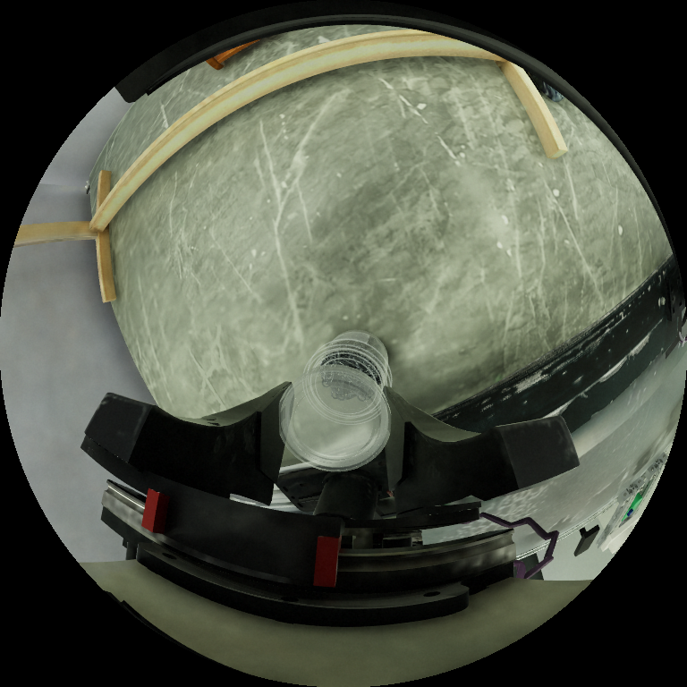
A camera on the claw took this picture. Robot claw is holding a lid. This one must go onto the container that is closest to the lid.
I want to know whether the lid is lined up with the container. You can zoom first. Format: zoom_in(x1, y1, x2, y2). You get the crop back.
zoom_in(220, 290, 430, 500)
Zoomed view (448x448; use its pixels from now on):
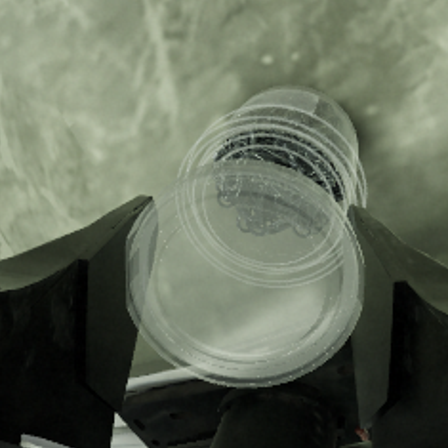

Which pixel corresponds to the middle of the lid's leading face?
(244,270)

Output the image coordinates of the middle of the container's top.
(266,209)

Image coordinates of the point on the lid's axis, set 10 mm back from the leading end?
(241,286)

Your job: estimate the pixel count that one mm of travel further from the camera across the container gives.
2.9

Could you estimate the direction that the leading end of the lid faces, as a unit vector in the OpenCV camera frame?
[0.04, -0.11, 0.99]

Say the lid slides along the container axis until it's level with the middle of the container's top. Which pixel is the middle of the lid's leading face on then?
(266,217)

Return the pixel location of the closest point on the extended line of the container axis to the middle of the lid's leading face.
(245,261)

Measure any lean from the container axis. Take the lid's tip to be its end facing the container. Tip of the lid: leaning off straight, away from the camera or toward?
Away

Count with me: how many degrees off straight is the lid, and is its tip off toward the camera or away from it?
13 degrees, away from the camera.

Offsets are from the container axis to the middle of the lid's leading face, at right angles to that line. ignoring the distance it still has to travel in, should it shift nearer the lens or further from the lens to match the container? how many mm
nearer the lens, 3 mm

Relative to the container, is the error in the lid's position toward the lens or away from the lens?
Away from the lens

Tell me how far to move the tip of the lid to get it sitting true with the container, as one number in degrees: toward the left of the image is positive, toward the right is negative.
-5°

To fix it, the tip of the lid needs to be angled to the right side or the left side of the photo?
It needs to be angled to the right side.
